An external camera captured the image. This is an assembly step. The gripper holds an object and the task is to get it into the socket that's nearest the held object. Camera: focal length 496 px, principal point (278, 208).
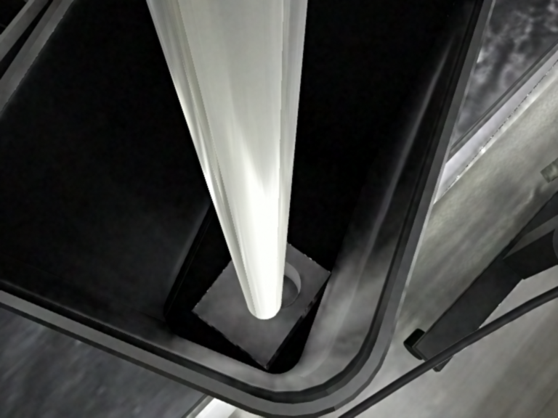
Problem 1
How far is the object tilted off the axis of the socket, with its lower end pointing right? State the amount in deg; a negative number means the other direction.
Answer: -1

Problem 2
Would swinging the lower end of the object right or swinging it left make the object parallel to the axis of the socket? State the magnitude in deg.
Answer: 1° right

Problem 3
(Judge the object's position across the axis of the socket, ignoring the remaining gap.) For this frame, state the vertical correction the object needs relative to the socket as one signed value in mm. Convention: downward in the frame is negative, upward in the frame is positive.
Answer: +5.3 mm

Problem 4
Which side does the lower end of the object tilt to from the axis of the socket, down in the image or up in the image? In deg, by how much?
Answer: 0°

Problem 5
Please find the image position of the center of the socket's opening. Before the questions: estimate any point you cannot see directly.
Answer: (277, 283)

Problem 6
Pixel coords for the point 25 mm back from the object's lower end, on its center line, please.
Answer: (262, 285)

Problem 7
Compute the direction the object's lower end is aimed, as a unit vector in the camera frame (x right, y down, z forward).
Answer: [-0.01, 0.34, 0.94]

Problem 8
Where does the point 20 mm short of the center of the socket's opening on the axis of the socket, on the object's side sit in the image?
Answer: (276, 269)

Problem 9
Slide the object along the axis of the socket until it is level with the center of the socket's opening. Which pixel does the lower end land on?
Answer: (264, 301)
